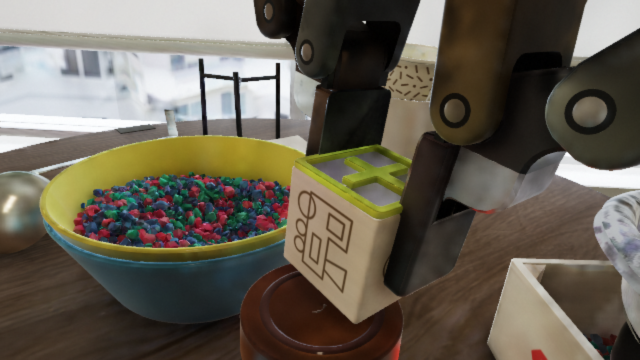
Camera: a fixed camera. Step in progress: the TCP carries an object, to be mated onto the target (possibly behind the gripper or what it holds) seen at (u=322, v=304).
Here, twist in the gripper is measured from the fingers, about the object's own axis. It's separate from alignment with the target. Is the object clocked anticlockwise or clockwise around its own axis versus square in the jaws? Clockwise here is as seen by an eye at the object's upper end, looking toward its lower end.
Anticlockwise

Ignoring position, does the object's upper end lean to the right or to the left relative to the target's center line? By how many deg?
4° right

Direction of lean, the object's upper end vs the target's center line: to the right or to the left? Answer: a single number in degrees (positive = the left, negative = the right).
-4

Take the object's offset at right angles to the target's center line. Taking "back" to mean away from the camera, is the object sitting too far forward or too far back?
too far back

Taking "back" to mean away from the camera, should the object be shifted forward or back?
forward

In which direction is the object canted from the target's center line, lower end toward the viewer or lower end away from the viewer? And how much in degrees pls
4° away
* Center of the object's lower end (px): (356, 269)
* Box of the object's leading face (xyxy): [281, 227, 432, 327]
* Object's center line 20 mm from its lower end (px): (370, 206)
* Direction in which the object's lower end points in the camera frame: [-0.12, 0.88, 0.46]
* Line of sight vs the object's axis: 51°
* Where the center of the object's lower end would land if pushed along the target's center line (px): (353, 299)
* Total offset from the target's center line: 9.0 mm
